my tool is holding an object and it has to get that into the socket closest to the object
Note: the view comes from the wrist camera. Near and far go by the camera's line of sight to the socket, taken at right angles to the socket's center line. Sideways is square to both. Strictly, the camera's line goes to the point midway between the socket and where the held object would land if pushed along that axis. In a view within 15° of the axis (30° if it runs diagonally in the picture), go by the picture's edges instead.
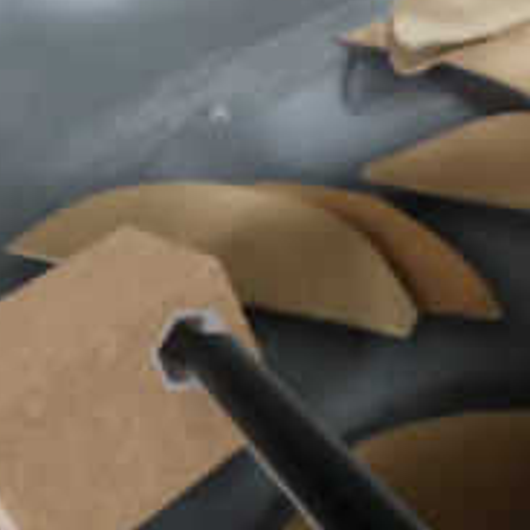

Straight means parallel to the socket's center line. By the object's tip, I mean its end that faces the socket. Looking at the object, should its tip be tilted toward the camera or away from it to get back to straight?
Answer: toward

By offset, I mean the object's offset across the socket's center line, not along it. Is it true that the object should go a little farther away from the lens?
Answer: Yes

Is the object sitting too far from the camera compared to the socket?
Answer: No

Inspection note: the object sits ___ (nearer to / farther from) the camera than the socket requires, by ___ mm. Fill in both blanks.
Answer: Nearer to, 4.8 mm

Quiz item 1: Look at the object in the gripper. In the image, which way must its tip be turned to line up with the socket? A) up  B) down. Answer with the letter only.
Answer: B

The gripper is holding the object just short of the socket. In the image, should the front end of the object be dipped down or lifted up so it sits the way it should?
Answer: down
